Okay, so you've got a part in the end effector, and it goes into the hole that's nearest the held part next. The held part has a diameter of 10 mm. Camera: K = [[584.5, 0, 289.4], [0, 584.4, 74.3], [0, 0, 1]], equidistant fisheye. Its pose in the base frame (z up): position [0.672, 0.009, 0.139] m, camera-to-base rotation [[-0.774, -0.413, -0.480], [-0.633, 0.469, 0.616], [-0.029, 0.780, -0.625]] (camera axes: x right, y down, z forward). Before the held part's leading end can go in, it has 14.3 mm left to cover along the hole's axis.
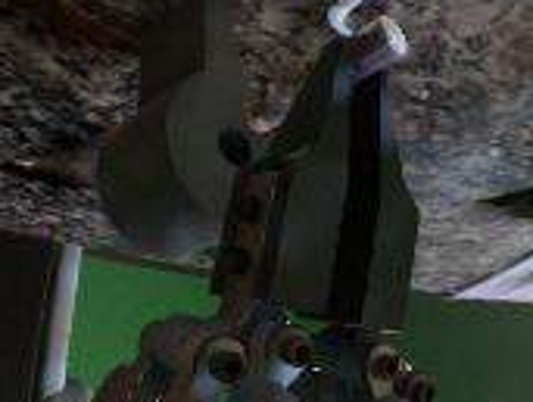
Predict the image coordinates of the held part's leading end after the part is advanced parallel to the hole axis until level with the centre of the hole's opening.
[219, 135]
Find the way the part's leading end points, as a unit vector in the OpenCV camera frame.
[-0.72, 0.43, 0.55]
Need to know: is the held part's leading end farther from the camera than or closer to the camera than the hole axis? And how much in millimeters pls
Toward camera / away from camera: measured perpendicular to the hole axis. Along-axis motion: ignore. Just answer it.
closer, 3.5 mm
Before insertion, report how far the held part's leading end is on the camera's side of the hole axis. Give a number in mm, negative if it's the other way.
3.5
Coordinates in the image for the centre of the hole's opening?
[235, 146]
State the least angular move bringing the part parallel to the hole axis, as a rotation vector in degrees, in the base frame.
[-1, 0, 1]
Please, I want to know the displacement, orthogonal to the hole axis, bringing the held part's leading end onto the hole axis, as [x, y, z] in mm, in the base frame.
[-5.9, 0.6, 0.9]
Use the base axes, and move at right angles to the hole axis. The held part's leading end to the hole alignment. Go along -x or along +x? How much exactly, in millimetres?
-x, 5.9 mm
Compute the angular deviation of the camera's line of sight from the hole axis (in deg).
47 degrees
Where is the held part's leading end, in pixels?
[254, 115]
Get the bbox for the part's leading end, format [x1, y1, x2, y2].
[239, 97, 267, 132]
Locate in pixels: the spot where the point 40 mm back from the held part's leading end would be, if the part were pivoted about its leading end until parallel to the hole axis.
[376, 44]
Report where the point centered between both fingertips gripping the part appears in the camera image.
[360, 43]
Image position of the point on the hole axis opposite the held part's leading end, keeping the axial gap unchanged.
[270, 127]
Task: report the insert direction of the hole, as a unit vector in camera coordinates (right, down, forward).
[-0.70, 0.43, 0.57]
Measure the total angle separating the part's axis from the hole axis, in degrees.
1 degree
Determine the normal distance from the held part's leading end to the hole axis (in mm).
6.0 mm
